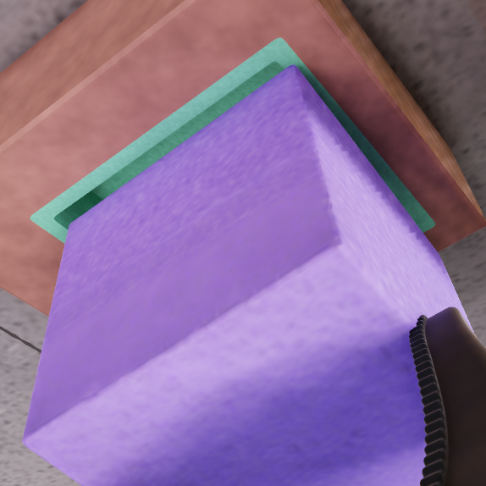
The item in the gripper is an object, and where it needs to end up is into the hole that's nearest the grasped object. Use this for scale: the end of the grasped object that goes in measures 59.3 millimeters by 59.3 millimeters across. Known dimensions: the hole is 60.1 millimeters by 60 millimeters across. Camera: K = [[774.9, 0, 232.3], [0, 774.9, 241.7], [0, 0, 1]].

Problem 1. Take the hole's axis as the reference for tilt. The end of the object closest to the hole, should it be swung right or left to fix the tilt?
It should be swung left.

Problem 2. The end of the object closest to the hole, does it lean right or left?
It leans right.

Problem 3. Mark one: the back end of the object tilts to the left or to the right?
left

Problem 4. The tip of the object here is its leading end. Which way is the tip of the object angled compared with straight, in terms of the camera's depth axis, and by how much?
Away from the camera, 11°

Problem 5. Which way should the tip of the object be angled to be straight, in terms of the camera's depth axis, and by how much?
Toward the camera, 11°

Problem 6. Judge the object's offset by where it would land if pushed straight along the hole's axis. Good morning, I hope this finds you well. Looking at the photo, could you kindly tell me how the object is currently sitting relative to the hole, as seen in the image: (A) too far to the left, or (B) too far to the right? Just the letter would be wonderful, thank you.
B

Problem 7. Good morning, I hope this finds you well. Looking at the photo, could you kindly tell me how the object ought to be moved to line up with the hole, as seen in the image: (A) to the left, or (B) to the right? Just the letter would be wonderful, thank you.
A
